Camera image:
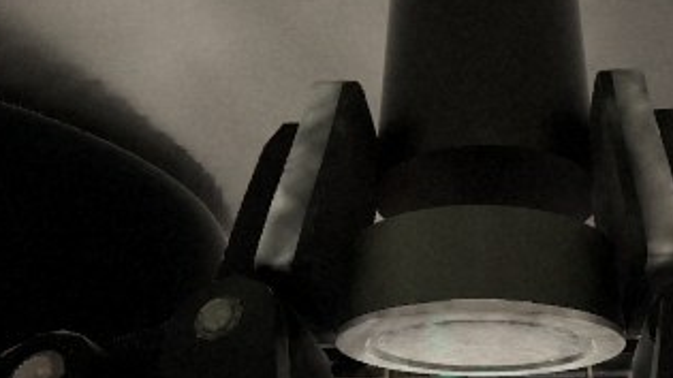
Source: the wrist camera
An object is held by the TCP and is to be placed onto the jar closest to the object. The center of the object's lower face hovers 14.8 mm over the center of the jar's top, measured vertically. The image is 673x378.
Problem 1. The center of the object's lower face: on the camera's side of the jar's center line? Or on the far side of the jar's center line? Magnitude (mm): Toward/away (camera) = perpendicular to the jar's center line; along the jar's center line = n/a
9.5 mm to the camera's side
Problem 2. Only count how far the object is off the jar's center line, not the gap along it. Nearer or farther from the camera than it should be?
nearer
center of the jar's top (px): [486, 206]
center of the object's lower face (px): [481, 266]
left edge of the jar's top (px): [373, 207]
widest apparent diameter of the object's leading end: 272 px
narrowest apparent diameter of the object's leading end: 101 px
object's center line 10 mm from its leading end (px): [480, 331]
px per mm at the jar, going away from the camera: 2.5
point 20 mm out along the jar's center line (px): [488, 315]
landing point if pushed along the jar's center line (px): [480, 180]
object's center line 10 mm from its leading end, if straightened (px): [481, 331]
